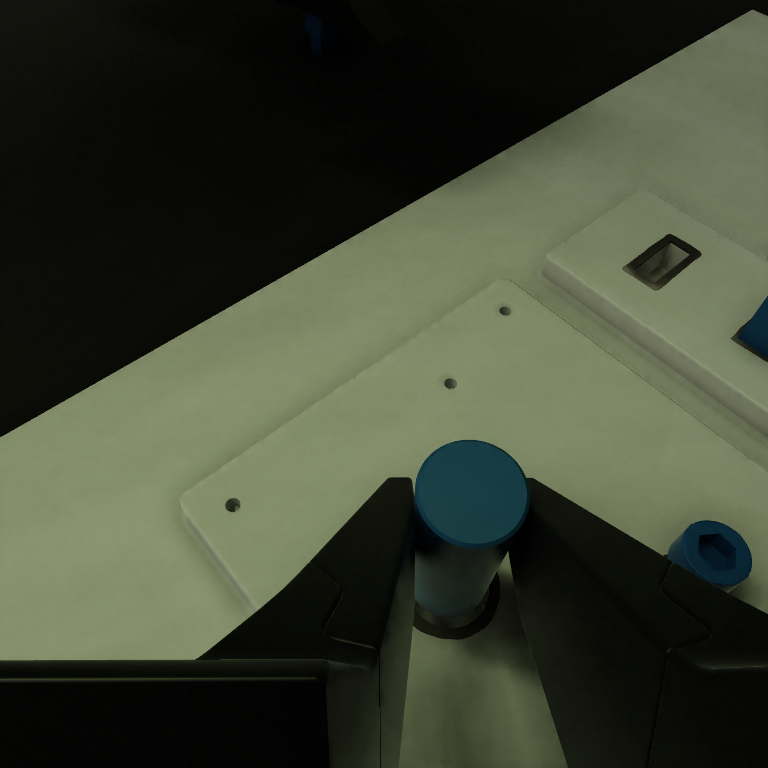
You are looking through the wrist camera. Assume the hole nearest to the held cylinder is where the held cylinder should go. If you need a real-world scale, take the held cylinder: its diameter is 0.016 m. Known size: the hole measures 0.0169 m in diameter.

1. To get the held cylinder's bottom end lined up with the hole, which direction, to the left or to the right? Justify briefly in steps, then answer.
Leading end at x=447, y=577, hole at x=448, y=586
Gap along the axis ≈ 4.6 mm
Pushed straight in, it lands at x=445, y=584
Its miss has a component of 3.1 px to the left
Scale that way ≈ 4.84 px/mm
Offset = 3.1 / 4.84 = 0.6 mm
So: Right

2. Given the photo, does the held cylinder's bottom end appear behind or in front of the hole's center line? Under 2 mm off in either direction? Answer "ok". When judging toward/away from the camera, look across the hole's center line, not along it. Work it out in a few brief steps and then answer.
Leading end at x=447, y=577, hole at x=448, y=586
Gap along the axis ≈ 4.6 mm
Pushed straight in, it lands at x=445, y=584
Its miss has a component of 0.5 px away from the viewer
Scale that way ≈ 4.65 px/mm
Offset = 0.5 / 4.65 = 0.1 mm
So: ok

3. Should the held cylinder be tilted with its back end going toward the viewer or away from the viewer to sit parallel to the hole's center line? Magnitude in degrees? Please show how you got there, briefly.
Leading end at x=447, y=577
30 mm back along its center line: x=460, y=532
If it were straight, that would be at x=464, y=516
The difference has a component of 16.2 px toward the viewer
At about 5.57 px/mm, that's 16.2 / 5.57 = 2.9 mm
Its back end leans asin(2.9 / 30) = 6° that way, so its leading end points away from the viewer
So: Away, 6°
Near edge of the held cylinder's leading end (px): x=436, y=615
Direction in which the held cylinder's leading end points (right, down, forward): [0.01, 0.50, 0.86]
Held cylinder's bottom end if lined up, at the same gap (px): x=450, y=578
